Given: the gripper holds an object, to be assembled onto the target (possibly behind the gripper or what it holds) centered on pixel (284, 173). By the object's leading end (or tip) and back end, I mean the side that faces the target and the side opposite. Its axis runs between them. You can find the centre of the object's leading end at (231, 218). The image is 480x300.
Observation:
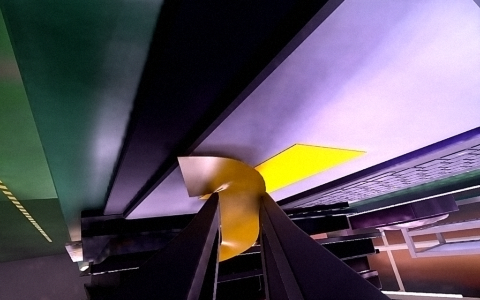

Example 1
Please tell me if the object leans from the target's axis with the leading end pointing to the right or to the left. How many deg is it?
Left, 2°
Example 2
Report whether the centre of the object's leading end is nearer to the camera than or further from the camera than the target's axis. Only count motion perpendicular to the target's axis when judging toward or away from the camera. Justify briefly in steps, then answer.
Leading end at (231, 218), target at (284, 173)
Gap along the axis ≈ 17.4 mm
Pushed straight on, it lands at (225, 183)
Its miss has a component of 1.8 px nearer to the camera
Scale that way ≈ 0.46 px/mm
Offset = 1.8 / 0.46 = 3.9 mm
Answer: Nearer
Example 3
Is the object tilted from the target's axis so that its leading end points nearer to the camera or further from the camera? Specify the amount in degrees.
Further, 19°
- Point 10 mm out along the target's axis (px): (288, 192)
